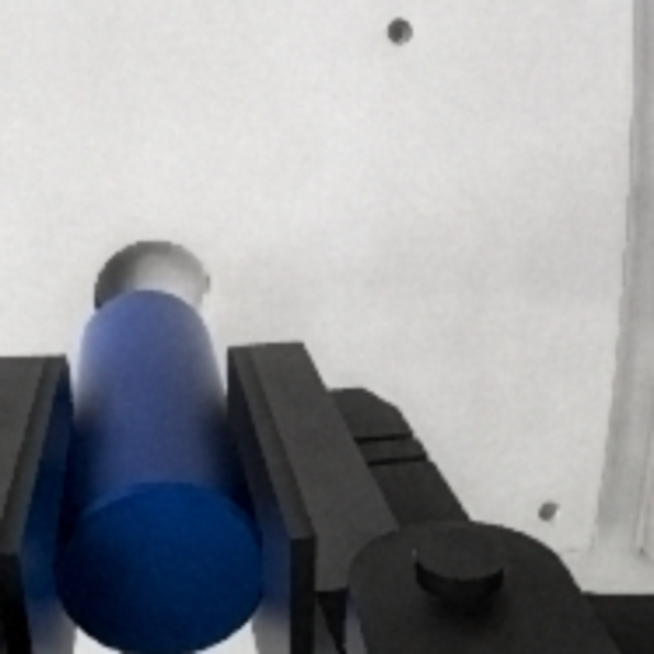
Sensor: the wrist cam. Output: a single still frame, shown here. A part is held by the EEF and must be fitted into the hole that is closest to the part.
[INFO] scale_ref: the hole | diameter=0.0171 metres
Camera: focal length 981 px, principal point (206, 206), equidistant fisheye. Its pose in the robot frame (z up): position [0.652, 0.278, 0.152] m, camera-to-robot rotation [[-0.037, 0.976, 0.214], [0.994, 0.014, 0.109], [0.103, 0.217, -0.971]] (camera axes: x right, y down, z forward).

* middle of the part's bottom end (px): (146, 353)
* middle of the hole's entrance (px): (153, 297)
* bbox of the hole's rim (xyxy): [95, 241, 211, 351]
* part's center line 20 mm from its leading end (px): (150, 420)
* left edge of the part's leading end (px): (80, 361)
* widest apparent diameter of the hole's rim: 117 px
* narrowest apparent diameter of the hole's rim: 110 px
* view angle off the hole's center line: 18°
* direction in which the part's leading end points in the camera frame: [-0.08, -0.20, 0.98]
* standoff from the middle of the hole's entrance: 26.7 mm
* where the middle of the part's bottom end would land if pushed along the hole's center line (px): (138, 287)
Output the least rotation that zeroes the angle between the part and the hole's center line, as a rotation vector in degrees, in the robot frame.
[-1, 1, 0]
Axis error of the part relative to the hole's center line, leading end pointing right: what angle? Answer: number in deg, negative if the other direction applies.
1
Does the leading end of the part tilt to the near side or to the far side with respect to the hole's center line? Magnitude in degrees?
1° to the far side
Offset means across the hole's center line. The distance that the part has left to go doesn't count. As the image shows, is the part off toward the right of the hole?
No
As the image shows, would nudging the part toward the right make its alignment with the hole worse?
No
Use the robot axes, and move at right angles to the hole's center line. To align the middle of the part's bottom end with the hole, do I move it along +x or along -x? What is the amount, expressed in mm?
1.6 mm +x
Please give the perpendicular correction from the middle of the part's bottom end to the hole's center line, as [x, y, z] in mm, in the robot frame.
[1.6, 2.3, 0.0]
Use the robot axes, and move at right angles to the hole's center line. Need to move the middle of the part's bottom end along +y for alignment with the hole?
yes
